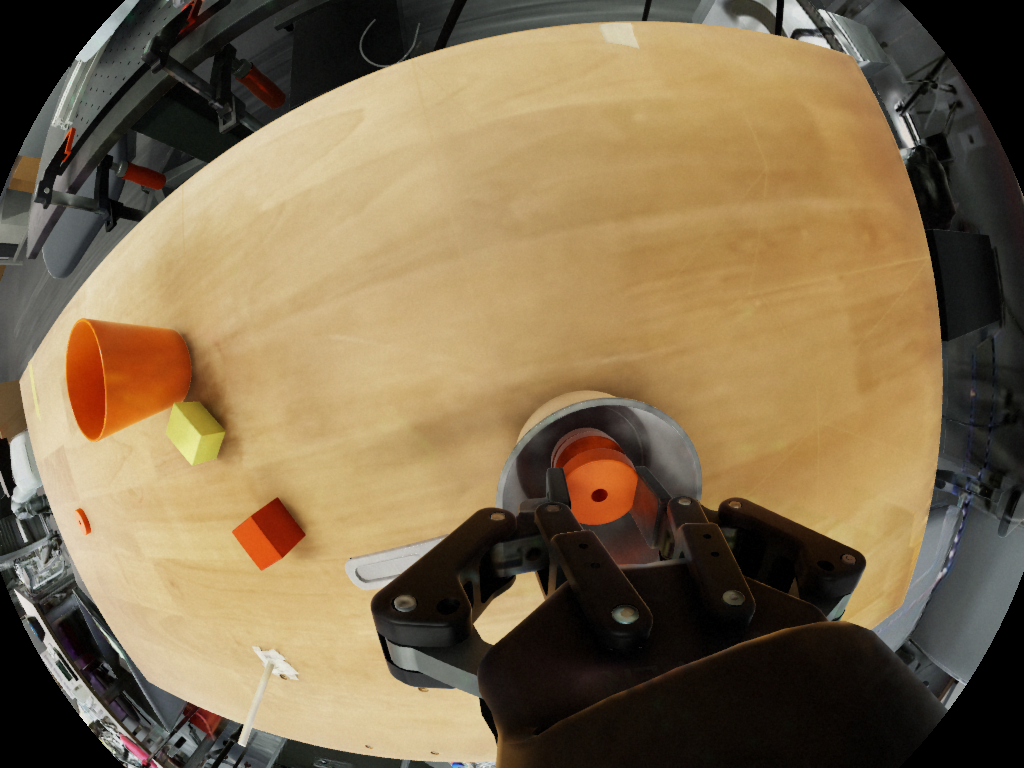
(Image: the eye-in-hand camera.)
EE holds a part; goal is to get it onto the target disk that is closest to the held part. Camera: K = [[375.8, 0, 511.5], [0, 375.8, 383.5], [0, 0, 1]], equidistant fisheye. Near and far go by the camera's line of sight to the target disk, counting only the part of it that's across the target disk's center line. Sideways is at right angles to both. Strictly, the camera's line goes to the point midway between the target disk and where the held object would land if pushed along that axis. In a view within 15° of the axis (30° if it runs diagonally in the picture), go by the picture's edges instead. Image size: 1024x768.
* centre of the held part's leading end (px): [596, 481]
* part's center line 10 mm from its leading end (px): [600, 495]
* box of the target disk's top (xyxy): [555, 436, 628, 505]
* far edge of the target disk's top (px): [606, 502]
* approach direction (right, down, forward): [0.03, -0.13, 0.99]
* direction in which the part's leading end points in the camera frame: [0.03, -0.36, 0.93]
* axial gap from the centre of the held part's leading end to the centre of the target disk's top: 12.4 mm
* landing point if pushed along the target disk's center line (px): [592, 472]

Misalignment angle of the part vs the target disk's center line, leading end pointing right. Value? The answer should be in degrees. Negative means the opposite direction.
6

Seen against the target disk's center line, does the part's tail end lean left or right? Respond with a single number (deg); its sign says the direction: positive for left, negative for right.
6

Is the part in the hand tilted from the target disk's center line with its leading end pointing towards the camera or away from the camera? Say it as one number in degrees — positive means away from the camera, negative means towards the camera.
-12

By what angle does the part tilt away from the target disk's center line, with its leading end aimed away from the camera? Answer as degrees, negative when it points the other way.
-12
